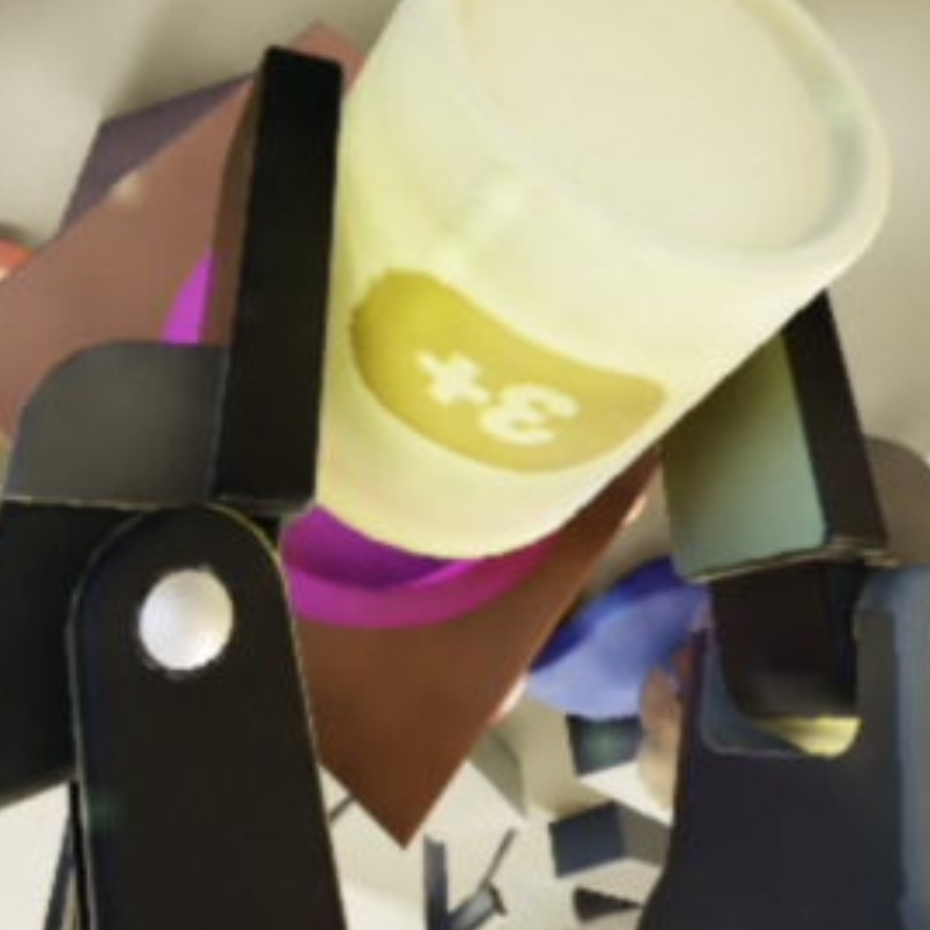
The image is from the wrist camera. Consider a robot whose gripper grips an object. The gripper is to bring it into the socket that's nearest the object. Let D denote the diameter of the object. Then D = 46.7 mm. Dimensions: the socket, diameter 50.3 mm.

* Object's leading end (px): [438, 343]
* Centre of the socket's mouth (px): [383, 378]
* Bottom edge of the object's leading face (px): [456, 557]
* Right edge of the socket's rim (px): [567, 386]
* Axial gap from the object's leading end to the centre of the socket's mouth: 17 mm
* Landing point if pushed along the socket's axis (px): [413, 377]
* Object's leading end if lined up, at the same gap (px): [404, 344]
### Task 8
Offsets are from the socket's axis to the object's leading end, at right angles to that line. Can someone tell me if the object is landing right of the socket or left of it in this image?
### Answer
It's landing right of it.
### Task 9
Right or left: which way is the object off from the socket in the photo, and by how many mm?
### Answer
Right, 4 mm
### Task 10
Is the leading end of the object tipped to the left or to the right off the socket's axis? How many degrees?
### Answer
10 degrees left
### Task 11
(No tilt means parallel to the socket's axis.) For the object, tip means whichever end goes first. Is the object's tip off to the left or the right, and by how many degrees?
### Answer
The left, 10°
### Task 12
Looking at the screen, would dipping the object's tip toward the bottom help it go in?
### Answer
No
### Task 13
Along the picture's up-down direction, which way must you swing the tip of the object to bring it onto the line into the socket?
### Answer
Upward
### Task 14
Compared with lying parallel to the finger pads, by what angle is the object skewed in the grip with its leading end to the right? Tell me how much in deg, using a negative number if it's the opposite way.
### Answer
2
